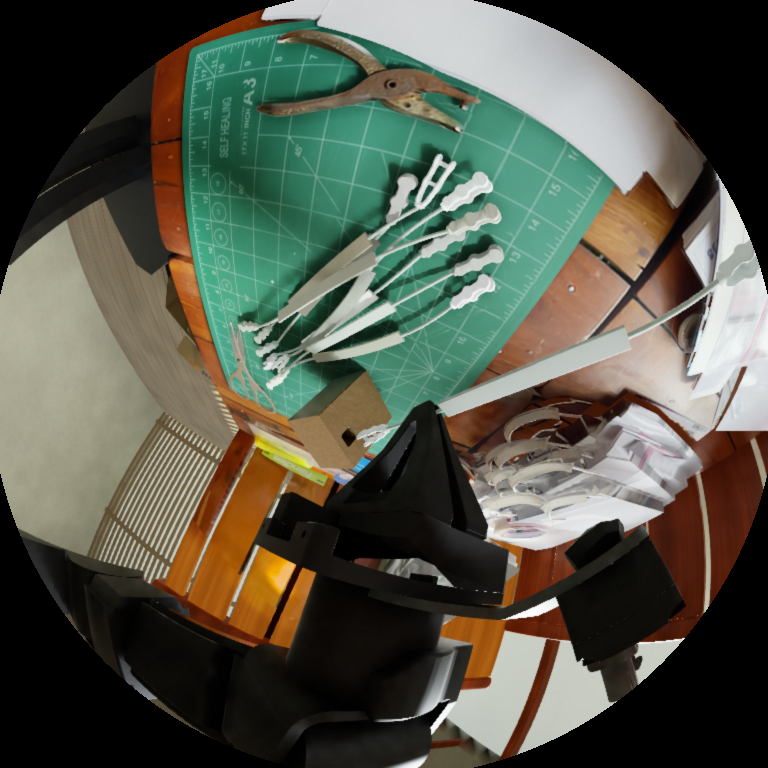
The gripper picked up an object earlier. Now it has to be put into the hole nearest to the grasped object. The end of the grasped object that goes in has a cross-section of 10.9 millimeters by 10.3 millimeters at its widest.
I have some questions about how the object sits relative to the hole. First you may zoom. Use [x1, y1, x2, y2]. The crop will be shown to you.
[320, 380, 430, 490]
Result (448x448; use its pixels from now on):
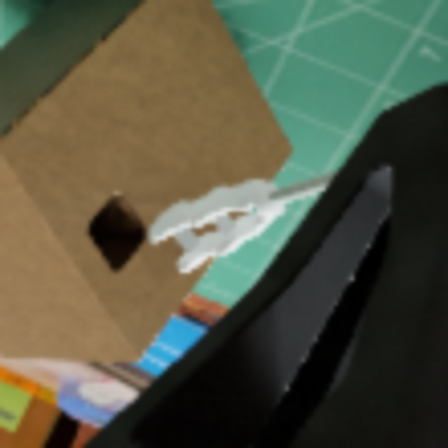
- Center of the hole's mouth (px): (118, 231)
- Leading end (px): (173, 240)
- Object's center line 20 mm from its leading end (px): (232, 218)
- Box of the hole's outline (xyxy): [84, 187, 150, 276]
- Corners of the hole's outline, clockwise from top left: (120, 187), (150, 234), (116, 276), (84, 227)
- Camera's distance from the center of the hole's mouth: 23.0 cm
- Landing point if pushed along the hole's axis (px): (87, 247)
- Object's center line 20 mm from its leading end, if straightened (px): (256, 232)

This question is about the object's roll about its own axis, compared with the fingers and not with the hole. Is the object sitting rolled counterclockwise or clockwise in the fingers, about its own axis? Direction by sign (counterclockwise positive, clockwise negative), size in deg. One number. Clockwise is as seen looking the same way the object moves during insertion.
-18

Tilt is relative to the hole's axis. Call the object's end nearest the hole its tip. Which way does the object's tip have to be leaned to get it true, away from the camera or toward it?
Toward

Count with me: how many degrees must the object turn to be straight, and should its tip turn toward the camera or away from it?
15 degrees, toward the camera.

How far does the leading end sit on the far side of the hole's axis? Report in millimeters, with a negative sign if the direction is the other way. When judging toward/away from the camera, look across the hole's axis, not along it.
-8.9

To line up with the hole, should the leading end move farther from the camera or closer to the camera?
Farther

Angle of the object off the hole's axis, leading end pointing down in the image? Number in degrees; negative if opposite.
9
